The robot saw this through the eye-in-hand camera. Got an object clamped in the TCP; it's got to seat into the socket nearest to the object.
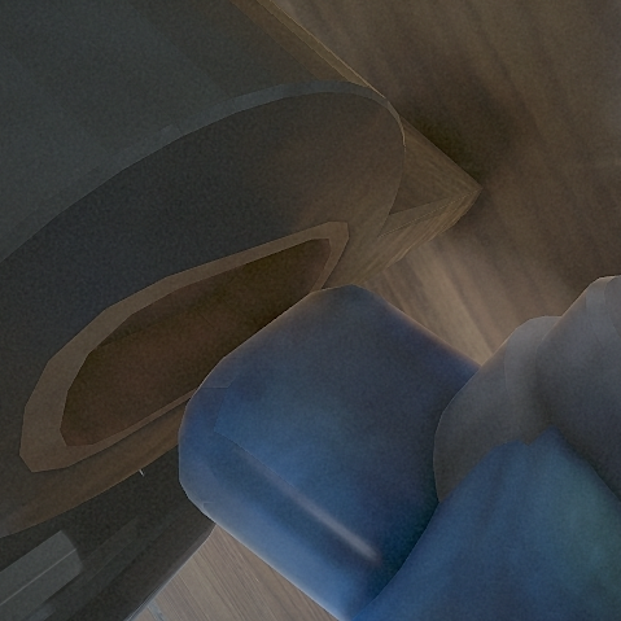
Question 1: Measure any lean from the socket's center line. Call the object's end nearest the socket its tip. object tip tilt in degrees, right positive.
-9
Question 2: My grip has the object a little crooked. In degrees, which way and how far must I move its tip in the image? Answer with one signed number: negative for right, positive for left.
-9°
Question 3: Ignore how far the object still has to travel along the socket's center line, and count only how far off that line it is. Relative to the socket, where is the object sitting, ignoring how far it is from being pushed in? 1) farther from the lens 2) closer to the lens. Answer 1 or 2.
1
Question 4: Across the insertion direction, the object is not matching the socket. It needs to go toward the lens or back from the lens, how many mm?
Toward the lens, 2.8 mm.
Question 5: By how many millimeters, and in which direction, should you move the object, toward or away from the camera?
2.8 mm toward the camera
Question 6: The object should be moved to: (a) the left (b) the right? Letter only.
a
